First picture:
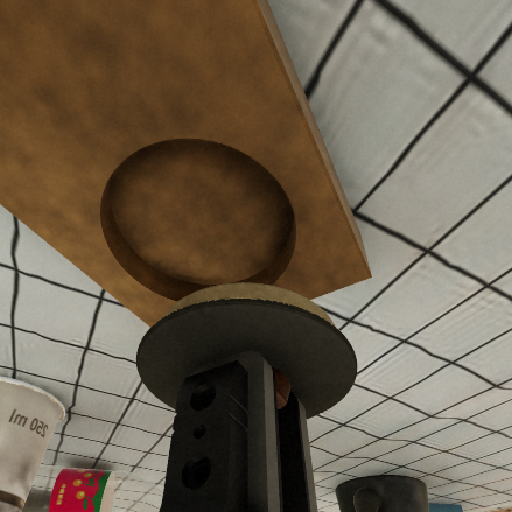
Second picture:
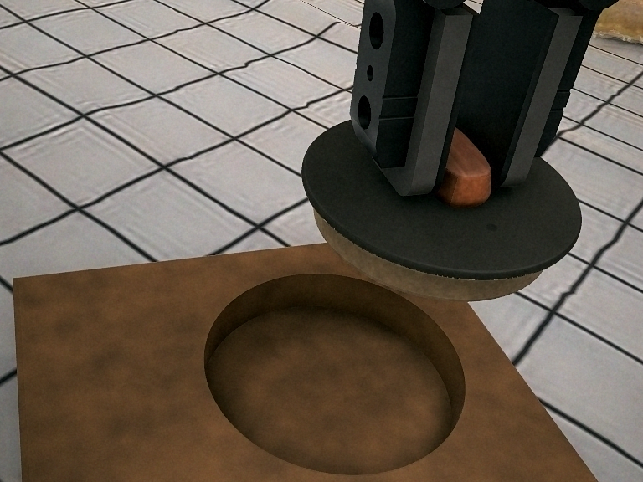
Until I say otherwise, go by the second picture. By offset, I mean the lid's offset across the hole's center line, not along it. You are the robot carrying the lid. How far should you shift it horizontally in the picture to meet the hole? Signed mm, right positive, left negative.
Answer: -12.4 mm
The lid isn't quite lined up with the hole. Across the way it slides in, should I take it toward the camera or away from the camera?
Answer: toward
